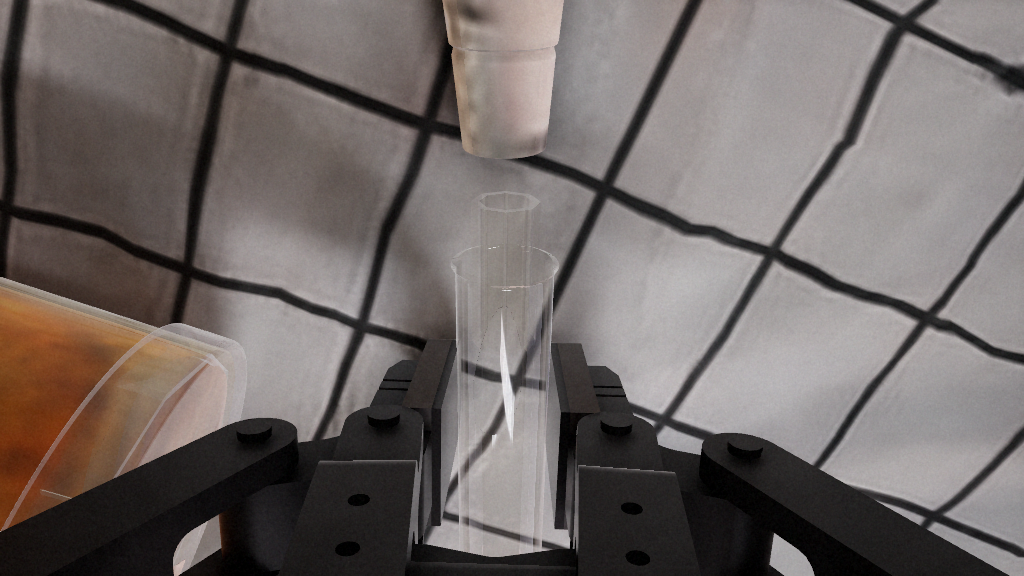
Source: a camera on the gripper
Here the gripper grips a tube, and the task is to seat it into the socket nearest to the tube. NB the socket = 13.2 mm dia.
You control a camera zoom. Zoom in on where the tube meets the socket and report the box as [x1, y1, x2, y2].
[340, 80, 670, 410]
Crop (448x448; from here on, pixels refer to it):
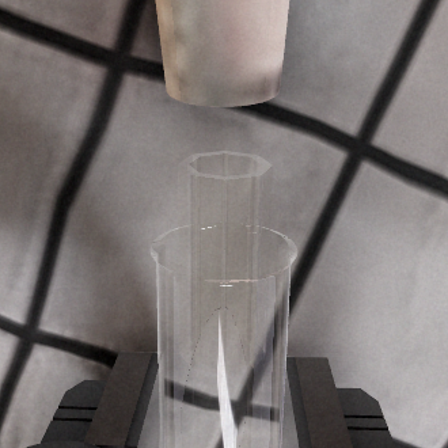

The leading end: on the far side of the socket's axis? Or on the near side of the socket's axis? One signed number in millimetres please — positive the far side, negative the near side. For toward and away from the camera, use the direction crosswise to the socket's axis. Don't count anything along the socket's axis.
1.6

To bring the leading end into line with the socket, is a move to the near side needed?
Yes

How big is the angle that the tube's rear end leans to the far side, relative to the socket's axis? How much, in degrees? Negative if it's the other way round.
-1

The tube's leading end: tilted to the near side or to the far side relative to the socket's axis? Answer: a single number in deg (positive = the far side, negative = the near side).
1

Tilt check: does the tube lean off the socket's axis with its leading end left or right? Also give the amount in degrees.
Right, 1 degree

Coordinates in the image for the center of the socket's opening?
(223, 92)

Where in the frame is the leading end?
(225, 164)

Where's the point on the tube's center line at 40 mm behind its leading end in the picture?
(221, 413)

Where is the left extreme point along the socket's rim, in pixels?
(171, 92)

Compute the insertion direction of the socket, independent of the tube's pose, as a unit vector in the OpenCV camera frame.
[0.00, -0.90, -0.44]

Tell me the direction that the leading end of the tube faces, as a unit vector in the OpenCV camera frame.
[0.02, -0.91, -0.42]

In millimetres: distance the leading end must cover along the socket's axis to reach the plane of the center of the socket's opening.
10.5 mm

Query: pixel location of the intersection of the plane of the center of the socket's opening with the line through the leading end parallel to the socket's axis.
(224, 89)
